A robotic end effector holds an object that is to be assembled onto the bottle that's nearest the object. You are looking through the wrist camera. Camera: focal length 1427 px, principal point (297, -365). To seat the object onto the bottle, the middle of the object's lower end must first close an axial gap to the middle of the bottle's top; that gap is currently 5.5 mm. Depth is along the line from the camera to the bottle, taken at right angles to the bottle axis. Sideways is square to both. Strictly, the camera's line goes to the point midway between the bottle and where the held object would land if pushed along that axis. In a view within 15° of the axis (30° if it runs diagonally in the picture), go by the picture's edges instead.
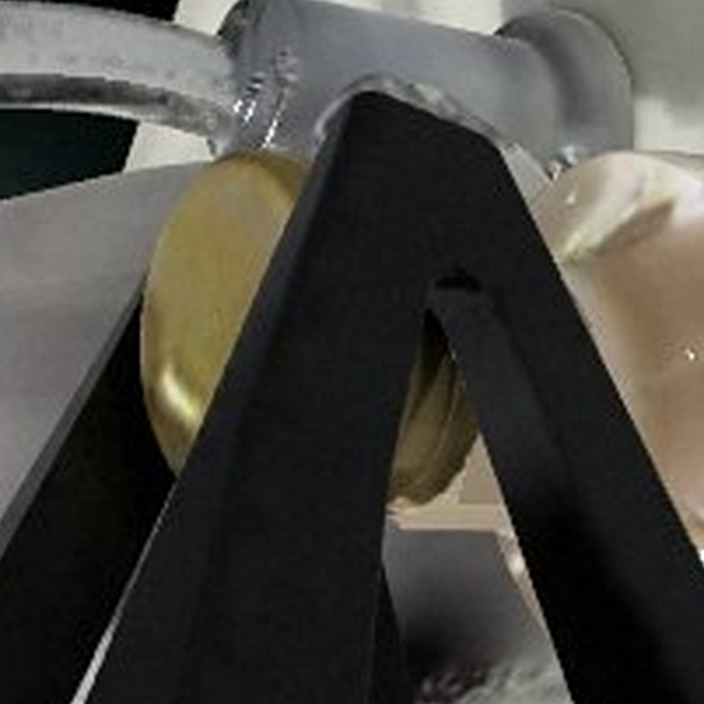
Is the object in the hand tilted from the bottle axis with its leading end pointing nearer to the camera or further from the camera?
Further
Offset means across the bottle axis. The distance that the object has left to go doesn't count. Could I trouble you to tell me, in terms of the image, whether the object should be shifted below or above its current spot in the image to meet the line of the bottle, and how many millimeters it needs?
Below, 4 mm
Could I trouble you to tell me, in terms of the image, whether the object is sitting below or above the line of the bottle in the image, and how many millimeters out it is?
Above, 4 mm
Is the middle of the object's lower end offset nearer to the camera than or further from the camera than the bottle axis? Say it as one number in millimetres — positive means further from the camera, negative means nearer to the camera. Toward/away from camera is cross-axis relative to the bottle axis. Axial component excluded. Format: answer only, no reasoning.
-5
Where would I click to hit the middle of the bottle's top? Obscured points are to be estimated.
(408, 389)
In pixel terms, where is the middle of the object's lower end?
(390, 333)
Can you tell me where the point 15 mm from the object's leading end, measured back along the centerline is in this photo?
(244, 321)
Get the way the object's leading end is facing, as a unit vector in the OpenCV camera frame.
[0.81, 0.31, 0.50]
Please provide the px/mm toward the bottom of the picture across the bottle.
12.8
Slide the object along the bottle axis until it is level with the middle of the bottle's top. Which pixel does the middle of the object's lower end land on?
(443, 338)
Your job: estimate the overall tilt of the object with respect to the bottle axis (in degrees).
4°
